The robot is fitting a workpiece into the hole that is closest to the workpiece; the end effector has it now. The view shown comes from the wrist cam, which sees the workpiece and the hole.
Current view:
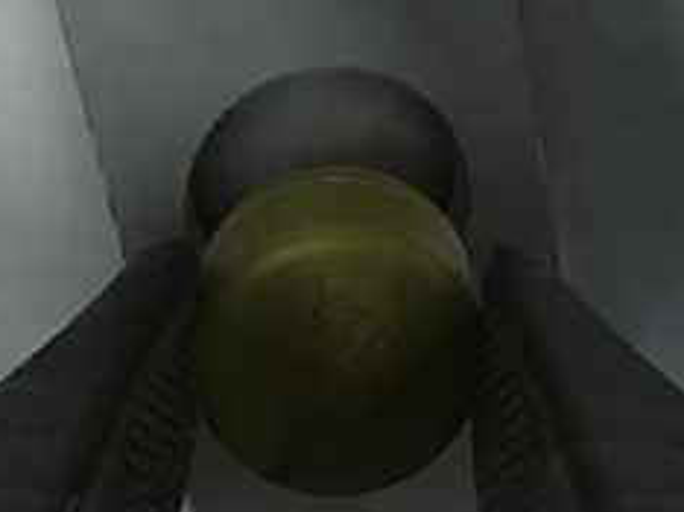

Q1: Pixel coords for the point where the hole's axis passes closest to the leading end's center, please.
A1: [334, 228]
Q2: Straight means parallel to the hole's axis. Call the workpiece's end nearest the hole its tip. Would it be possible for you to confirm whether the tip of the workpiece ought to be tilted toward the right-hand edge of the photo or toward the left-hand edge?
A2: It ought to be tilted toward the left-hand edge.
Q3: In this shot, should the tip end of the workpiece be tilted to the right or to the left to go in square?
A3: It should be tilted to the left.
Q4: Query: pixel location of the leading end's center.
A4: [335, 293]
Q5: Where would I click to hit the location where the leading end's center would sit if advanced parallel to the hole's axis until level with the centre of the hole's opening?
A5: [330, 266]
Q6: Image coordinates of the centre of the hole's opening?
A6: [330, 204]
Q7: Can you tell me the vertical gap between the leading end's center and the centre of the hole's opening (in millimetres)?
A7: 6.7
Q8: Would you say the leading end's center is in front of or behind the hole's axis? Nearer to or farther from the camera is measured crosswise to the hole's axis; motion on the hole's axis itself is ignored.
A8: behind
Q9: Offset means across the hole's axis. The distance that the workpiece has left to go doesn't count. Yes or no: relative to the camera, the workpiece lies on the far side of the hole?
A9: Yes
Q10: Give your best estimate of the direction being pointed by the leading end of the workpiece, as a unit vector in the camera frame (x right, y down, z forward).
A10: [-0.04, -0.18, 0.98]
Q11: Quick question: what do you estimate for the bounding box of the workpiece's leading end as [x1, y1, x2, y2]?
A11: [198, 164, 470, 417]
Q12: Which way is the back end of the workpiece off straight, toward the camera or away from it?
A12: Toward the camera, by 2°.
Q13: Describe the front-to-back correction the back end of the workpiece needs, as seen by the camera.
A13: Leaning away from the camera
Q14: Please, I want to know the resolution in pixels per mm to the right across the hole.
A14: 8.4
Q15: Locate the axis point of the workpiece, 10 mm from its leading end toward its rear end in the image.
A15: [336, 337]
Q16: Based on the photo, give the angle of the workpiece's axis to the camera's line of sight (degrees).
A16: 26
